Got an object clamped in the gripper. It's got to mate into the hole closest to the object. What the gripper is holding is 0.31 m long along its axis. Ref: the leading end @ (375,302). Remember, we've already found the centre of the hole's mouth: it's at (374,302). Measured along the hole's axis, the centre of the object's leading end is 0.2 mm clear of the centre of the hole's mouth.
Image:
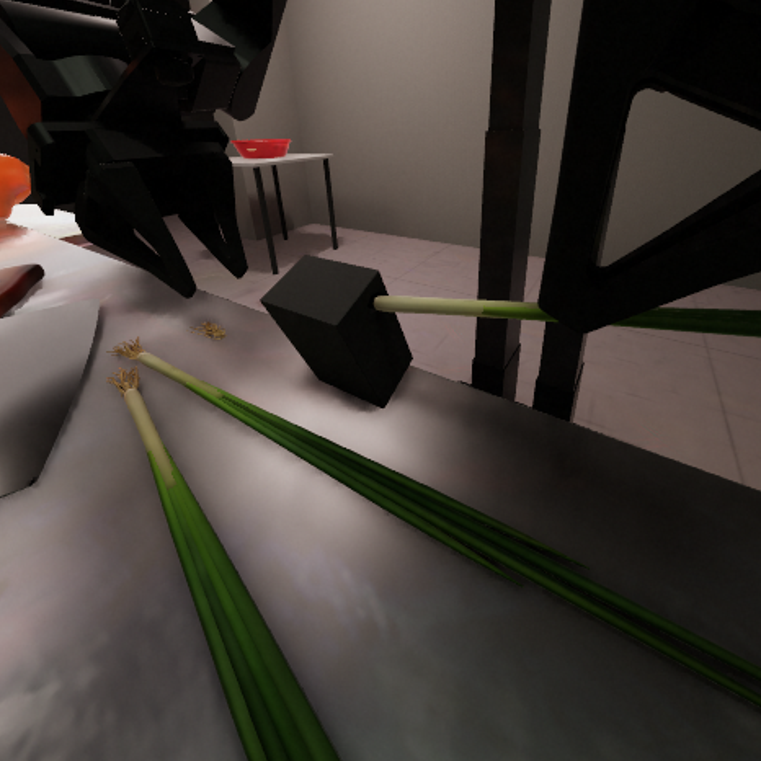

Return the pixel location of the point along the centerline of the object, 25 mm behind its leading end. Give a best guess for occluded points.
(429,305)
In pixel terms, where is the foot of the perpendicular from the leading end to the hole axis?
(375,303)
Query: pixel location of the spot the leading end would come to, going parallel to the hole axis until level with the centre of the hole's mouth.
(374,302)
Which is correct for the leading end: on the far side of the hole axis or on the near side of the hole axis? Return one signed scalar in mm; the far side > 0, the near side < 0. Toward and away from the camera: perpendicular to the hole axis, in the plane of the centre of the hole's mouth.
0.0
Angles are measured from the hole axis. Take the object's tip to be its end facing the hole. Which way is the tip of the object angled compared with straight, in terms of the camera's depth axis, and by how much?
Away from the camera, 5°
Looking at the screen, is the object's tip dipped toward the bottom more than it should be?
Yes
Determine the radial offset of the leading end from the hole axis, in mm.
0.1 mm
